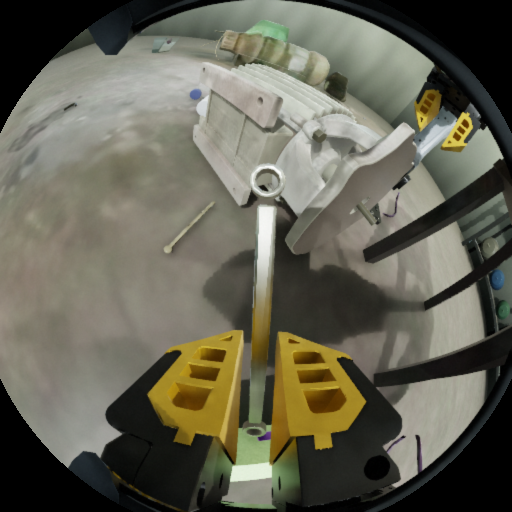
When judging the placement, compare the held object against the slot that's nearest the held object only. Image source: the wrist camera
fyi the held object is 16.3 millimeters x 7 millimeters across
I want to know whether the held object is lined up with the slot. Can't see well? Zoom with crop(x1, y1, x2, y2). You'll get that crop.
crop(200, 370, 300, 470)
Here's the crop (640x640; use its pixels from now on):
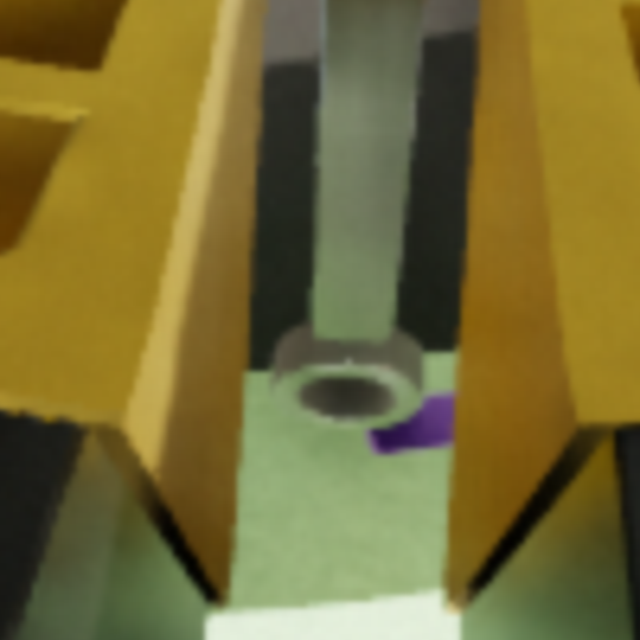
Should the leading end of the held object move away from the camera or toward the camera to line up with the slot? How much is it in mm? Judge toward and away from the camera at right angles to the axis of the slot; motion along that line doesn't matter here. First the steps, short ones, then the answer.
Leading end at [345, 410], slot at [441, 419]
Gap along the axis ≈ 10.6 mm
Pushed straight in, it lands at [341, 450]
Its miss has a component of 41.0 px toward the camera
Scale that way ≈ 6.45 px/mm
Offset = 41.0 / 6.45 = 6.4 mm
Answer: 6.4 mm away
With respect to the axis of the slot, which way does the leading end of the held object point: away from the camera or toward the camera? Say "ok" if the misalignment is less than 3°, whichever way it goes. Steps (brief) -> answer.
Leading end at [345, 410]
50 mm back along its center line: [365, 141]
If it were straight, that would be at [370, 144]
The difference has a component of 1.9 px away from the camera
At about 7.81 px/mm, that's 1.9 / 7.81 = 0.2 mm
Its tail end leans asin(0.2 / 50) = 0° that way
Answer: ok
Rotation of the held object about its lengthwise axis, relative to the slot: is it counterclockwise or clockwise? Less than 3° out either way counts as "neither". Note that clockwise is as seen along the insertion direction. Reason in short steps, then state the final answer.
Across its leading end, its midline runs from [303, 407] to [388, 412]
Matched to the slot, that would run from [303, 414] to [387, 405]
So it's rolled about 12° clockwise
Answer: Clockwise
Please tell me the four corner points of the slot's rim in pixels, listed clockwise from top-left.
[365, 404], [502, 385], [518, 432], [376, 453]
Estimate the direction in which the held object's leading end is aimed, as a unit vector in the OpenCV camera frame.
[-0.04, 0.99, 0.13]
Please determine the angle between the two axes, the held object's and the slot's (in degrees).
1
